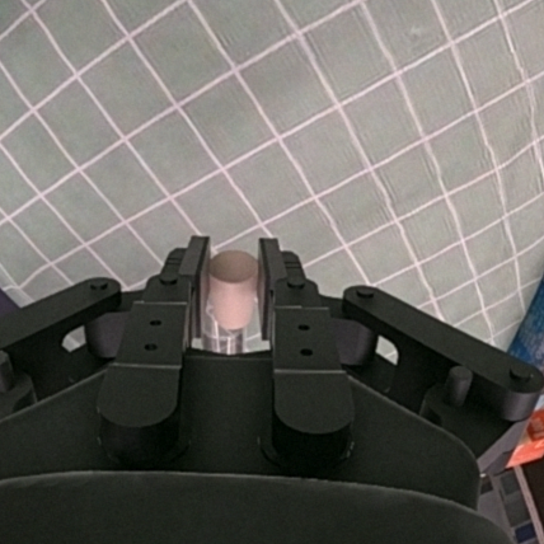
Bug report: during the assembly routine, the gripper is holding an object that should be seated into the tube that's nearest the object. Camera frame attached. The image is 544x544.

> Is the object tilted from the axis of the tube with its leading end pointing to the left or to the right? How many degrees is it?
1° left
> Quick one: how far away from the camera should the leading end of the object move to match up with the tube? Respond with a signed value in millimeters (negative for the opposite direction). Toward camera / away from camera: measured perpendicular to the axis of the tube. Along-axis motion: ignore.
-2
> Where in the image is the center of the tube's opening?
(222, 319)
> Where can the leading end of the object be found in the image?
(232, 315)
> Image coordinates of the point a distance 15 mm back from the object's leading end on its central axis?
(233, 290)
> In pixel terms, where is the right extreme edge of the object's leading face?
(251, 315)
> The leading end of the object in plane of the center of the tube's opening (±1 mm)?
Yes
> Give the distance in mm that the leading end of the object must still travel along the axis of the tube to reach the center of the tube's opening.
1 mm
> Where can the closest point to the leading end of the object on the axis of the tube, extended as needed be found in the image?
(222, 318)
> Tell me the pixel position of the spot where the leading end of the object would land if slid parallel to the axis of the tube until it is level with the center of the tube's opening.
(232, 316)
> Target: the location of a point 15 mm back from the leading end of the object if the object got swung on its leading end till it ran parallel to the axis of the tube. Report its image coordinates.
(232, 290)
